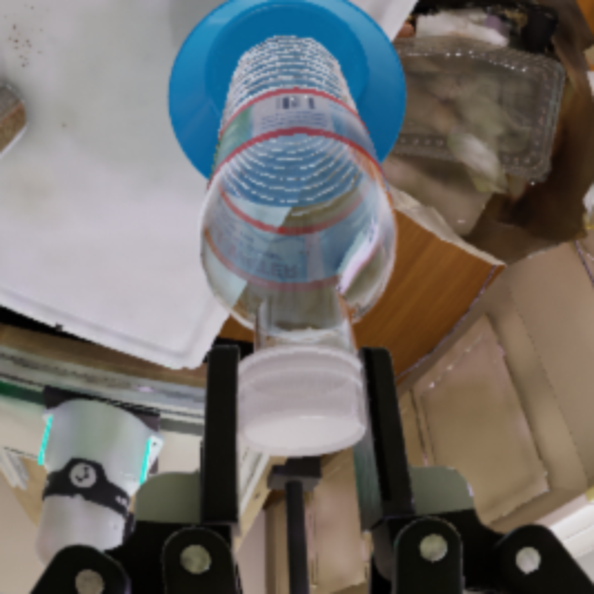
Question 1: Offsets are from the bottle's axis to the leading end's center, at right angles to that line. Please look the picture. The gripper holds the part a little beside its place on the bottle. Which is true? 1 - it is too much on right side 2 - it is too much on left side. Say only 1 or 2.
2

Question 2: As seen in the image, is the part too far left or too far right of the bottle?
Too far left

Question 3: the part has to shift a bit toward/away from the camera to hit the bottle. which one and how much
away, 5.3 mm

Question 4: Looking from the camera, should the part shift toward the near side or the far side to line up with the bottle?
Far side

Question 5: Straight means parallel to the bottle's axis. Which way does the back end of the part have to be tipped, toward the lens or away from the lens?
Toward the lens

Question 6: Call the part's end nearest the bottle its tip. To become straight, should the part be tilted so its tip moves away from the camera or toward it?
It should be tilted so its tip moves away from the camera.
